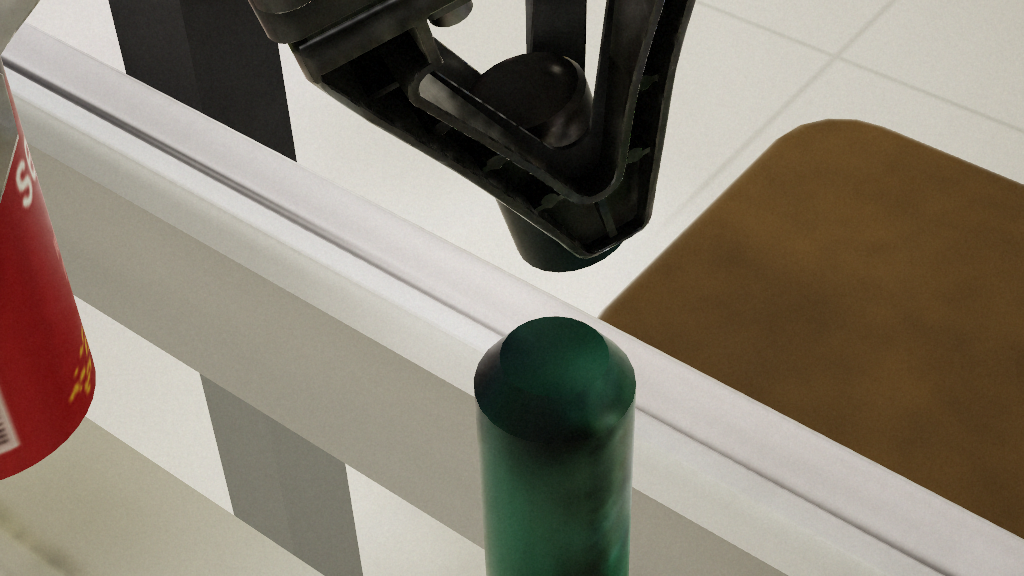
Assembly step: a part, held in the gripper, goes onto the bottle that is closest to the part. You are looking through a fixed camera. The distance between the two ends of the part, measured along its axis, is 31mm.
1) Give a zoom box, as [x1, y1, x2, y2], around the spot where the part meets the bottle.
[340, 80, 790, 530]
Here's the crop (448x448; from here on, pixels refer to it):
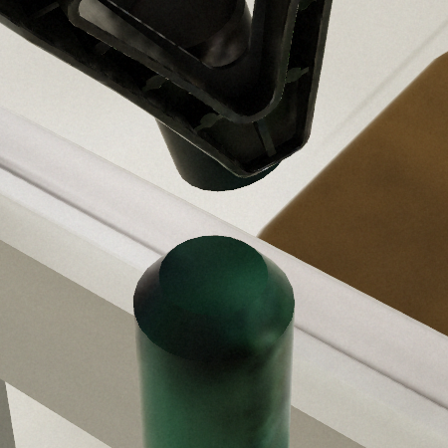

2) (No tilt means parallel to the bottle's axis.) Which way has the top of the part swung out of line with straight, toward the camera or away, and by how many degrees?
Toward the camera, 2°

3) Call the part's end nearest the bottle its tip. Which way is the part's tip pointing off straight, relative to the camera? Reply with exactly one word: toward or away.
away

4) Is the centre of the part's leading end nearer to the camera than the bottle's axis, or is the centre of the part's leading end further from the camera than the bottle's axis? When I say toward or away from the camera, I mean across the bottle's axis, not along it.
Further

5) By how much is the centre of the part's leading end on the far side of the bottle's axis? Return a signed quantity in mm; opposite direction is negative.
15.4

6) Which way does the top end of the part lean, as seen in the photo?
Left

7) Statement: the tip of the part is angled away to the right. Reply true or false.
true

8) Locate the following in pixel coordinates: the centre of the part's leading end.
(232, 146)

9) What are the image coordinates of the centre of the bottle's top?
(213, 274)

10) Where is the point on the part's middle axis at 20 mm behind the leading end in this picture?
(200, 63)

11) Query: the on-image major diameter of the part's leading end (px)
121

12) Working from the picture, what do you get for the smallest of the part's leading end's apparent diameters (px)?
81

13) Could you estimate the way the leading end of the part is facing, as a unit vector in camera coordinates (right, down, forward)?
[0.29, 0.66, 0.69]

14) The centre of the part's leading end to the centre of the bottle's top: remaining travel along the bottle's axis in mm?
15.9 mm

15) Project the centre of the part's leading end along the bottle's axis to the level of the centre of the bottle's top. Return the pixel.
(232, 211)

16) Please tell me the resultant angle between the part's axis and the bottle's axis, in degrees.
16
